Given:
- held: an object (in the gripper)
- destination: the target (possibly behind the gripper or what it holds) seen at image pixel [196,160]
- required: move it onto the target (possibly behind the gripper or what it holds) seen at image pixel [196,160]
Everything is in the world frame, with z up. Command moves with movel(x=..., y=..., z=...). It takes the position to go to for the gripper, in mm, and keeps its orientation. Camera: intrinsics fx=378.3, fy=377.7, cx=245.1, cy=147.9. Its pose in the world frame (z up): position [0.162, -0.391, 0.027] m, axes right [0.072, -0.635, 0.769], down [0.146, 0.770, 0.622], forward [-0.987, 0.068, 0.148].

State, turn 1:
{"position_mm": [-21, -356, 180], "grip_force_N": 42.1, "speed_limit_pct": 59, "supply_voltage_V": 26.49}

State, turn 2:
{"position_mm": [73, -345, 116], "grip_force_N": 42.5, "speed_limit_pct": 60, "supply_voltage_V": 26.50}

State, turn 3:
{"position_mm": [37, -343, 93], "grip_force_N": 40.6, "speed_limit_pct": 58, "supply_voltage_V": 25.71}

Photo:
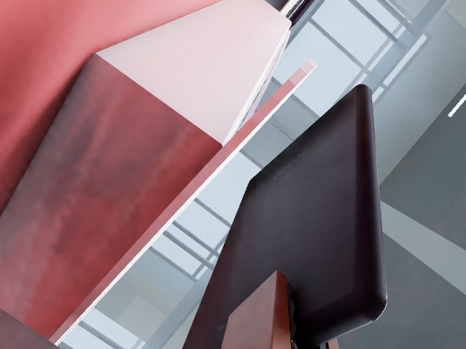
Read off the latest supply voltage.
25.71 V
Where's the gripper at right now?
[37, -343, 93]
